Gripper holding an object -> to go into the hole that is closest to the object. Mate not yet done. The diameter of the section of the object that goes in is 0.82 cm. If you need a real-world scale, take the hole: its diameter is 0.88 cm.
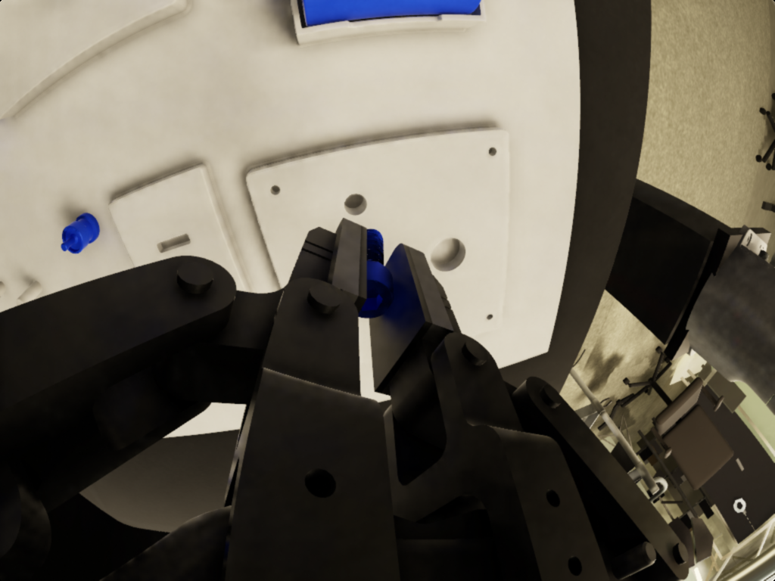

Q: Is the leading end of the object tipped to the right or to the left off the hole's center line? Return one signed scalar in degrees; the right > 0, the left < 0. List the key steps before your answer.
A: Leading end at [370, 240]
20 mm back along its center line: [368, 279]
If it were straight, that would be at [382, 271]
The difference has a component of 16.0 px to the left
At about 3.84 px/mm, that's 16.0 / 3.84 = 4.2 mm
Its rear end leans asin(4.2 / 20) = 12° that way, so its leading end points to the right
Answer: 12

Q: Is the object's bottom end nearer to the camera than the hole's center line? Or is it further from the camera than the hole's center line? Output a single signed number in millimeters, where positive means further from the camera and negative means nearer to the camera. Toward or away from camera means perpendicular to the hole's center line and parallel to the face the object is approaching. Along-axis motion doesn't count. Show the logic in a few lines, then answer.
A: Leading end at [370, 240], hole at [355, 204]
Gap along the axis ≈ 33.7 mm
Pushed straight in, it lands at [357, 206]
Its miss has a component of 2.1 px further from the camera
Scale that way ≈ 2.33 px/mm
Offset = 2.1 / 2.33 = 0.9 mm
Answer: 0.9

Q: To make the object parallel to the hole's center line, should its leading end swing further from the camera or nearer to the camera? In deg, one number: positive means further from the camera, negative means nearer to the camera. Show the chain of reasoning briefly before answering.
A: Leading end at [370, 240]
20 mm back along its center line: [368, 279]
If it were straight, that would be at [382, 271]
The difference has a component of 3.1 px further from the camera
At about 3.26 px/mm, that's 3.1 / 3.26 = 1.0 mm
Its rear end leans asin(1.0 / 20) = 3° that way, so its leading end points nearer to the camera
Answer: 3
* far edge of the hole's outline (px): [359, 214]
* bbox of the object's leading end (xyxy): [357, 228, 383, 251]
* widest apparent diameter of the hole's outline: 22 px
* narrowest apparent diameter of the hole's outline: 21 px
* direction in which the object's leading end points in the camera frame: [-0.02, -0.63, 0.77]
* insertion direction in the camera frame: [-0.20, -0.54, 0.82]
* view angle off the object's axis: 31°
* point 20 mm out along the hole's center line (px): [362, 222]
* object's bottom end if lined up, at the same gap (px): [368, 238]
